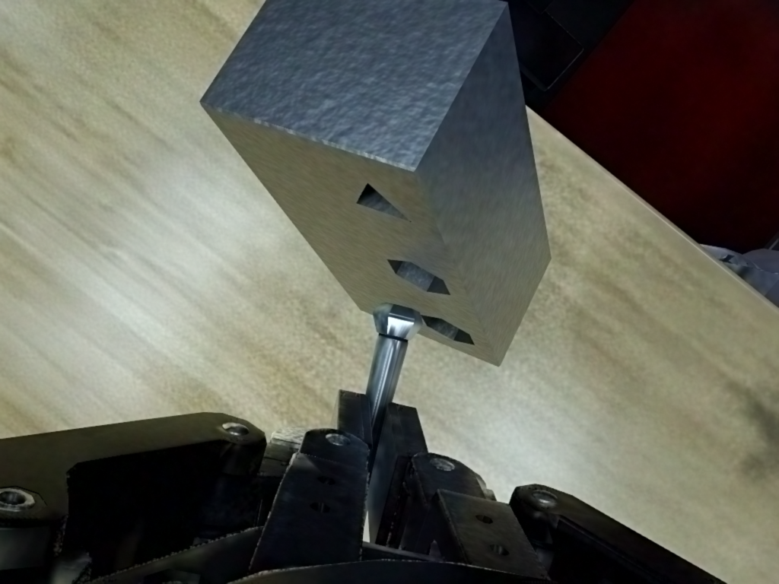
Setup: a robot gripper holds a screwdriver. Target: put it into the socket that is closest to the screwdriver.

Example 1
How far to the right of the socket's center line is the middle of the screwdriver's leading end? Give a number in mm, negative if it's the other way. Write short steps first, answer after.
Leading end at [400, 306], socket at [418, 277]
Gap along the axis ≈ 6.9 mm
Pushed straight in, it lands at [414, 281]
Its miss has a component of 2.4 px to the left
Scale that way ≈ 4.22 px/mm
Offset = 2.4 / 4.22 = 0.6 mm
Answer: -0.6
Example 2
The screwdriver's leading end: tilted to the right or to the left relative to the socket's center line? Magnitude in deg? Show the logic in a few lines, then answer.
Leading end at [400, 306]
20 mm back along its center line: [381, 388]
If it were straight, that would be at [361, 380]
The difference has a component of 21.1 px to the right
At about 4.29 px/mm, that's 21.1 / 4.29 = 4.9 mm
Its rear end leans asin(4.9 / 20) = 14° that way, so its leading end points to the left
Answer: left, 14°
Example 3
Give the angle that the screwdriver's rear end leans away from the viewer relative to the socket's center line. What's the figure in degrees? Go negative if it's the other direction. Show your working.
If it were straight, the screwdriver would be seen about 76° from end-on
It's seen about 86° from end-on
Its rear end leans 86 - 76 = 10° away from the viewer, so its leading end points toward the viewer
Answer: 10
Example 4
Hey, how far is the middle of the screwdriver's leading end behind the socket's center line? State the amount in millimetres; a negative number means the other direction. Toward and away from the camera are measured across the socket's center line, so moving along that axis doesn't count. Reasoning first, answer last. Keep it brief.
Leading end at [400, 306], socket at [418, 277]
Gap along the axis ≈ 6.9 mm
Pushed straight in, it lands at [414, 281]
Its miss has a component of 5.8 px away from the viewer
Scale that way ≈ 1.2 px/mm
Offset = 5.8 / 1.2 = 4.8 mm
Answer: 4.8
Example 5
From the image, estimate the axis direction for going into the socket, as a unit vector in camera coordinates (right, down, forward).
[0.46, -0.85, 0.25]
